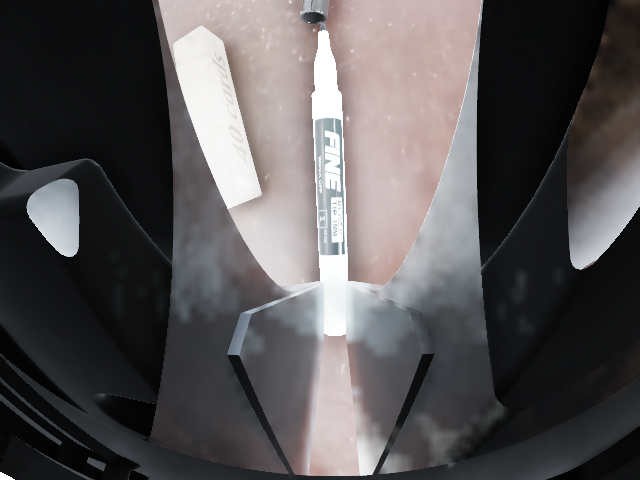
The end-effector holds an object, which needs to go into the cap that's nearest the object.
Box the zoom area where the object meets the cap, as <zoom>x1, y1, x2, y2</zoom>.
<zoom>260, 0, 360, 100</zoom>
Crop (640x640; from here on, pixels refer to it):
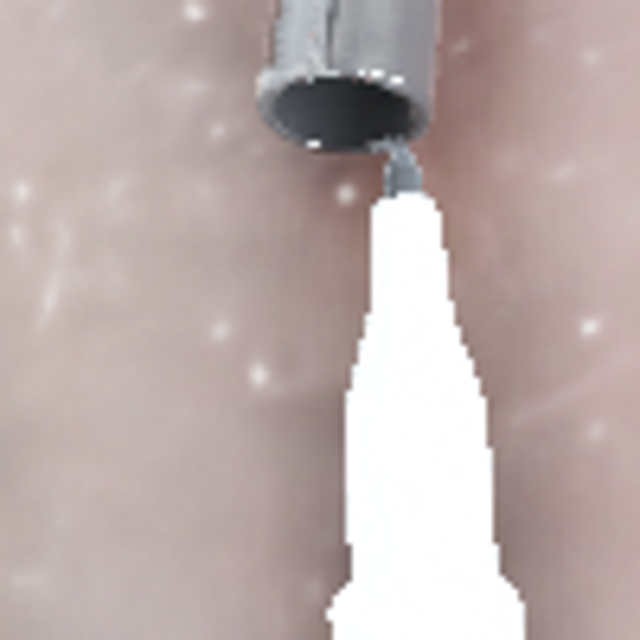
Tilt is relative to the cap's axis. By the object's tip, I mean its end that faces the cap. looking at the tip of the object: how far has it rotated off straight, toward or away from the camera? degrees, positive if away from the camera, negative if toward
+5°
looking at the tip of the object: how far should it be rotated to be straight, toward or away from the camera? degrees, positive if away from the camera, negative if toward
-5°
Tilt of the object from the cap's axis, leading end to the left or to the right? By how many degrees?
7° left
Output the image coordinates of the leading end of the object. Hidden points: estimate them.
(401, 146)
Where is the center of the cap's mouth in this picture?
(343, 115)
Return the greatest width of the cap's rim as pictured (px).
142
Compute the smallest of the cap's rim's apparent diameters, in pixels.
70
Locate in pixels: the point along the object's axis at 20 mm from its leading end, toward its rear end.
(415, 406)
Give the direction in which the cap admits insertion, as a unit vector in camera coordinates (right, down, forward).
[0.09, -0.99, -0.12]
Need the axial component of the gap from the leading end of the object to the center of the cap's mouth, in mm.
2.3
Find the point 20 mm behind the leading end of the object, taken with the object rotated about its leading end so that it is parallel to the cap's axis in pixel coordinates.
(372, 415)
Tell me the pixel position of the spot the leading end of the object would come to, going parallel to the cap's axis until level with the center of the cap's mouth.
(404, 118)
